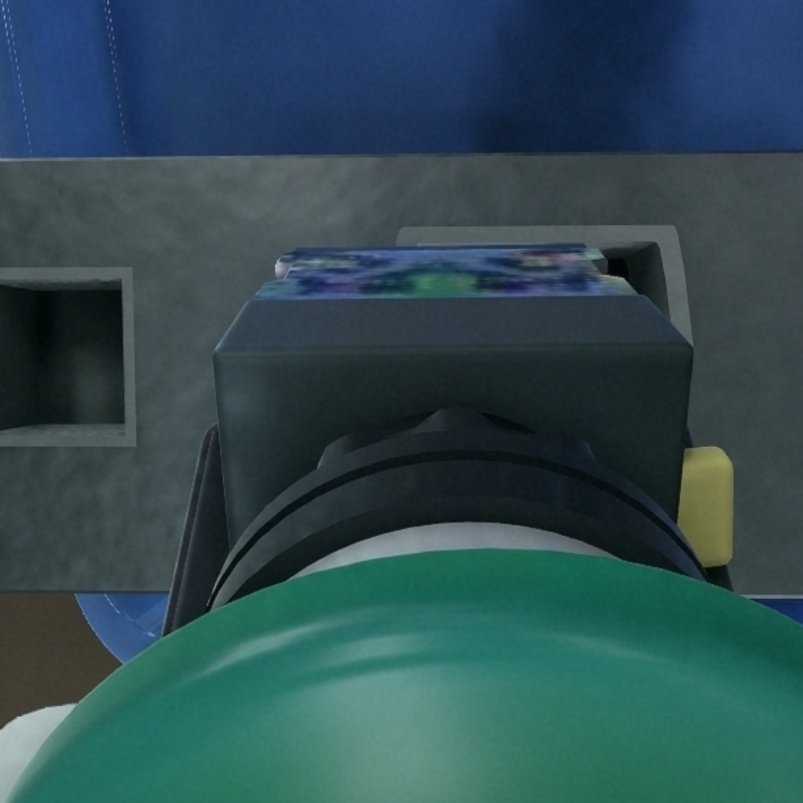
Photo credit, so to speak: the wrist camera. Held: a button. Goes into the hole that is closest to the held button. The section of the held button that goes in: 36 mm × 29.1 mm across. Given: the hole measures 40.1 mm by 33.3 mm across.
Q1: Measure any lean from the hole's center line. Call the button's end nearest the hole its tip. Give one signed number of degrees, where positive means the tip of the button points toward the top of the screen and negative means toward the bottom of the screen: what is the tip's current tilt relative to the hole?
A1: 17.5
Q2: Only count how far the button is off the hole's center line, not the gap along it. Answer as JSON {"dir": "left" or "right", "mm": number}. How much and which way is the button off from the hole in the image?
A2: {"dir": "left", "mm": 14.2}
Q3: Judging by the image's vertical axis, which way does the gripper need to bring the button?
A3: Up
